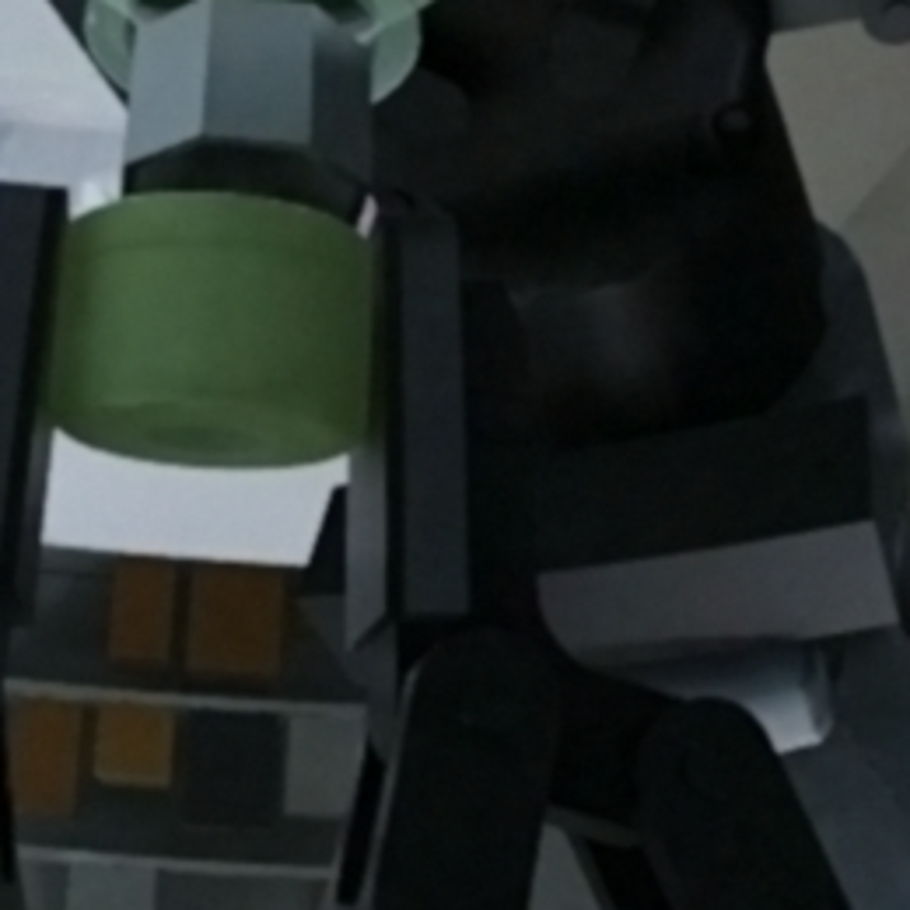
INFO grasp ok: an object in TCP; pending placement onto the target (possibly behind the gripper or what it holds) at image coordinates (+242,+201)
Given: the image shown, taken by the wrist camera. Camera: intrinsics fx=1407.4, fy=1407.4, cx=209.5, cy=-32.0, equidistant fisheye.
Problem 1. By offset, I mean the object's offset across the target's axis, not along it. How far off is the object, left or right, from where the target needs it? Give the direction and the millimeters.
2 mm left

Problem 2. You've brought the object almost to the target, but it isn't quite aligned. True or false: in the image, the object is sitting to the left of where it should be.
True

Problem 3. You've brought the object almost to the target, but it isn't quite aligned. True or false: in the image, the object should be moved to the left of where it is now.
False

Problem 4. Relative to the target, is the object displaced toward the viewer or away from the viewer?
Away from the viewer

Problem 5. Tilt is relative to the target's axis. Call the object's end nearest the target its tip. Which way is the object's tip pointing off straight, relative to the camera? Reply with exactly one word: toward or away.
toward
